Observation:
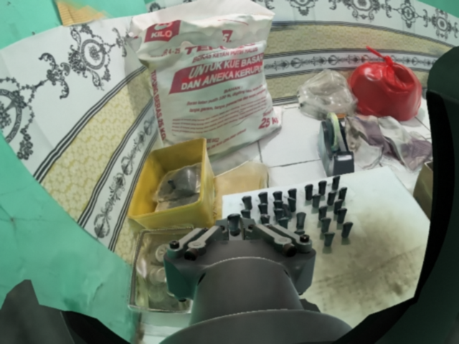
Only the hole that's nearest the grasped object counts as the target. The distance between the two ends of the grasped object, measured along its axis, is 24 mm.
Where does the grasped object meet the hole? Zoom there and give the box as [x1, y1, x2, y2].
[200, 180, 300, 280]
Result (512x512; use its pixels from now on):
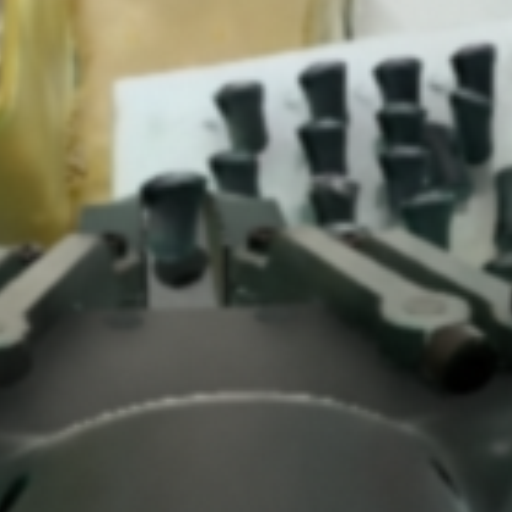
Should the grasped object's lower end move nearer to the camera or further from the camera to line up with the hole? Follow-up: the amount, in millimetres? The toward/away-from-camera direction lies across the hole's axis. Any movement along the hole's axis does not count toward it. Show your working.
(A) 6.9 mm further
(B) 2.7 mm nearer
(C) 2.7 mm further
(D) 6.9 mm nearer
Leading end at [171, 242], hole at [180, 264]
Gap along the axis ≈ 20.6 mm
Pushed straight in, it lands at [189, 287]
Its miss has a component of 24.2 px nearer to the camera
Scale that way ≈ 3.5 px/mm
Offset = 24.2 / 3.5 = 6.9 mm
Answer: A
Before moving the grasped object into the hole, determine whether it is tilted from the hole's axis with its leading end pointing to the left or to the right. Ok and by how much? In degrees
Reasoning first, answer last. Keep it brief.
Leading end at [171, 242]
20 mm back along its center line: [173, 191]
If it were straight, that would be at [152, 193]
The difference has a component of 20.0 px to the right
At about 4.84 px/mm, that's 20.0 / 4.84 = 4.1 mm
Its top leans asin(4.1 / 20) = 12° that way, so its leading end points to the left
Answer: Left, 12°
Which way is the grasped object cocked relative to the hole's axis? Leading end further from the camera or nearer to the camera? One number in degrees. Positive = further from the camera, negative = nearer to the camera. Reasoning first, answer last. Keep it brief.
Leading end at [171, 242]
20 mm back along its center line: [173, 191]
If it were straight, that would be at [152, 193]
The difference has a component of 4.8 px nearer to the camera
At about 3.84 px/mm, that's 4.8 / 3.84 = 1.2 mm
Its top leans asin(1.2 / 20) = 3° that way, so its leading end points further from the camera
Answer: 3
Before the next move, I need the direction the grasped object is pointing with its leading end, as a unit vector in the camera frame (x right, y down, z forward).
[0.00, 0.74, 0.68]
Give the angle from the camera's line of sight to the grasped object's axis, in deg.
32°
